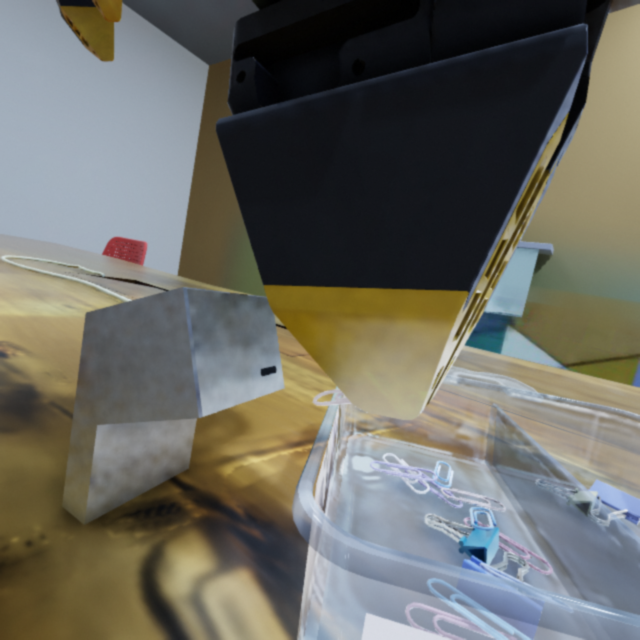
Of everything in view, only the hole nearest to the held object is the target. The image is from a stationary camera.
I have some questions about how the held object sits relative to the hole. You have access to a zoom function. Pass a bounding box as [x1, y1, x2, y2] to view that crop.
[210, 330, 390, 510]
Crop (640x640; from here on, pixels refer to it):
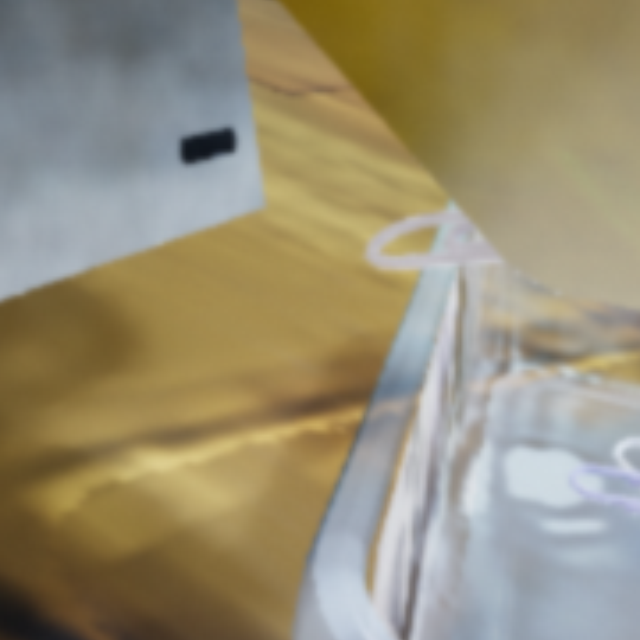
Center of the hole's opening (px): (209, 145)
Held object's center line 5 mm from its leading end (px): (425, 239)
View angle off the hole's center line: 57 degrees
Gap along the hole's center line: 17 mm
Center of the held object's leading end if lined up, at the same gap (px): (383, 124)
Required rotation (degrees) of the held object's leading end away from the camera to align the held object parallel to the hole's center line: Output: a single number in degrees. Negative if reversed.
-5
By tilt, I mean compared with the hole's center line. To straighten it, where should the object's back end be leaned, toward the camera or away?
It should be leaned away from the camera.
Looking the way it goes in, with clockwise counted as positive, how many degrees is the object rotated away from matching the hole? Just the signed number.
-16
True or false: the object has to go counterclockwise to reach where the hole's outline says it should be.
False.
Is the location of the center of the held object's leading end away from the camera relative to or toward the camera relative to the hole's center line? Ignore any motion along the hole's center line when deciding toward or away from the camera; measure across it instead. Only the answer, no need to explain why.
Toward
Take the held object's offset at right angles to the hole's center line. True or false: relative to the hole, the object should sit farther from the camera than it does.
True
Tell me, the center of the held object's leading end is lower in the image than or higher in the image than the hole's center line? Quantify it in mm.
Lower, 9 mm
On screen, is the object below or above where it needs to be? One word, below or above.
below
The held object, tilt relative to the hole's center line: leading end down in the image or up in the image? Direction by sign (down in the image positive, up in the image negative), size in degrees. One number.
1
